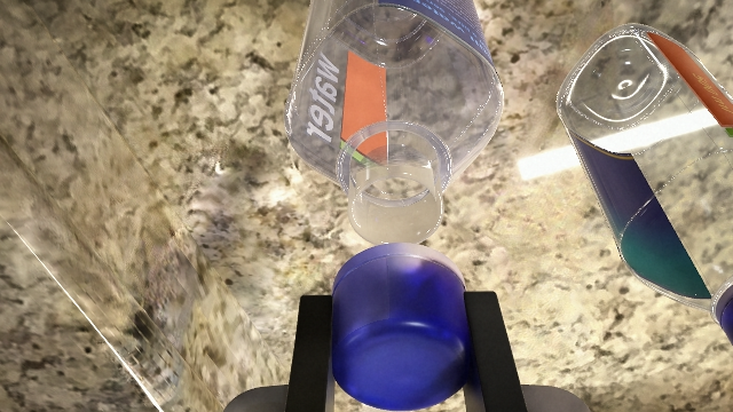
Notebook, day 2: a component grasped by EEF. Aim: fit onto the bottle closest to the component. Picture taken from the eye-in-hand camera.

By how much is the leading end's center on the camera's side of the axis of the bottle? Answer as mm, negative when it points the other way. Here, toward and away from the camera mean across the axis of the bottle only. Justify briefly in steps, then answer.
Leading end at (398, 292), bottle at (395, 211)
Gap along the axis ≈ 26.9 mm
Pushed straight on, it lands at (396, 220)
Its miss has a component of 8.4 px away from the camera
Scale that way ≈ 3.0 px/mm
Offset = 8.4 / 3.0 = 2.8 mm
Answer: -2.8

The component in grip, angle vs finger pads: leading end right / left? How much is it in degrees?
0 degrees

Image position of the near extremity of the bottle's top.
(394, 171)

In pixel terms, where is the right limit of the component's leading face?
(465, 289)

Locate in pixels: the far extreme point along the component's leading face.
(400, 337)

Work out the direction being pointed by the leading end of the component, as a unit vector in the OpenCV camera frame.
[0.00, -0.60, 0.80]

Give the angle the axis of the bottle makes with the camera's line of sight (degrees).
38 degrees

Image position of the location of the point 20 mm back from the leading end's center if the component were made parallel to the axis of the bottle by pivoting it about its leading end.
(401, 360)

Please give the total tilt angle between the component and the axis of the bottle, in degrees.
1 degree
